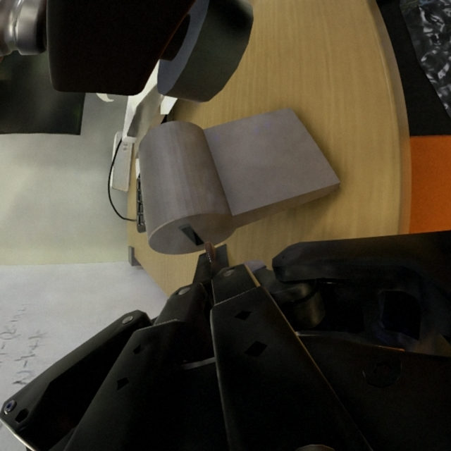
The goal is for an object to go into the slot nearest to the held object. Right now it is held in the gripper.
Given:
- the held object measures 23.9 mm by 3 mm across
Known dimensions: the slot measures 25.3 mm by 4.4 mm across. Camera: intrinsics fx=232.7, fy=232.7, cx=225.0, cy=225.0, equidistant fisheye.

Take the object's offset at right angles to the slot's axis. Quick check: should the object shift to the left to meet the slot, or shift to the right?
It should shift to the left.
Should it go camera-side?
No.
